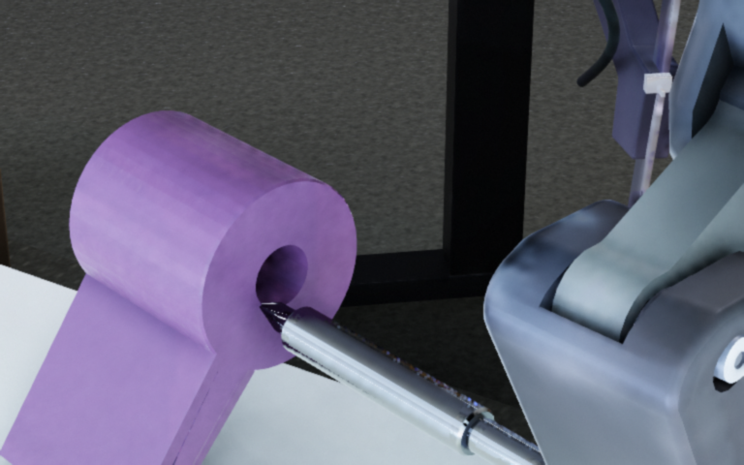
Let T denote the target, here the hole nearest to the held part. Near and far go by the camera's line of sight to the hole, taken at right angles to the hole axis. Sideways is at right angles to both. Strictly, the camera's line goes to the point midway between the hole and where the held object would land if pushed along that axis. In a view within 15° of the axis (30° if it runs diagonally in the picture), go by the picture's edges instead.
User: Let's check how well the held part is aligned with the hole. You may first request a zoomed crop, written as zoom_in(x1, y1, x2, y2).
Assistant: zoom_in(170, 170, 420, 420)
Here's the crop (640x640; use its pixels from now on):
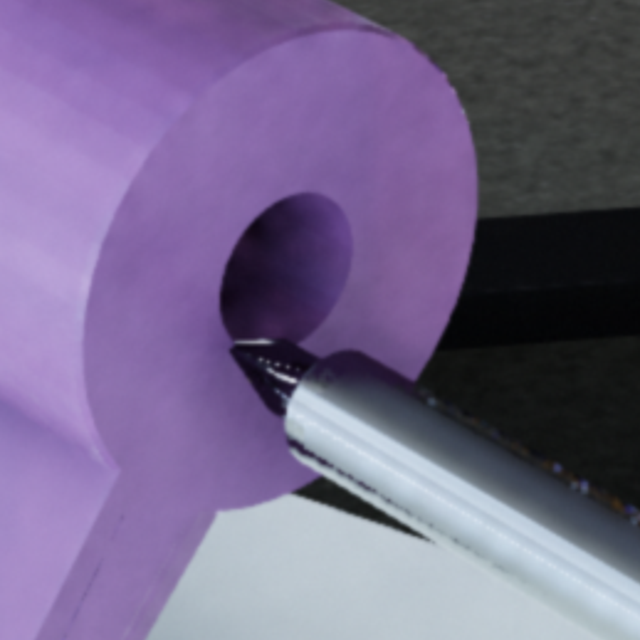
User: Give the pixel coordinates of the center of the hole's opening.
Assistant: (286, 273)
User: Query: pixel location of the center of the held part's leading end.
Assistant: (234, 349)
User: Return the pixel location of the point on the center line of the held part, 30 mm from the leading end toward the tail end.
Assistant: (499, 504)
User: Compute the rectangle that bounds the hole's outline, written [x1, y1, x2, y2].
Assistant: [219, 193, 352, 354]
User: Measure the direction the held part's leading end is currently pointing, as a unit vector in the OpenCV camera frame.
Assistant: [-0.68, -0.35, 0.64]
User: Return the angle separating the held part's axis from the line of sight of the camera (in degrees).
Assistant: 48°
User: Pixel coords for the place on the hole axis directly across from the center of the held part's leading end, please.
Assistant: (292, 277)
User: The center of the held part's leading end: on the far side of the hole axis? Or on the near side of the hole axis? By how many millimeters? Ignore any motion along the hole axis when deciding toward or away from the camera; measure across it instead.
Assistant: near side, 1.7 mm
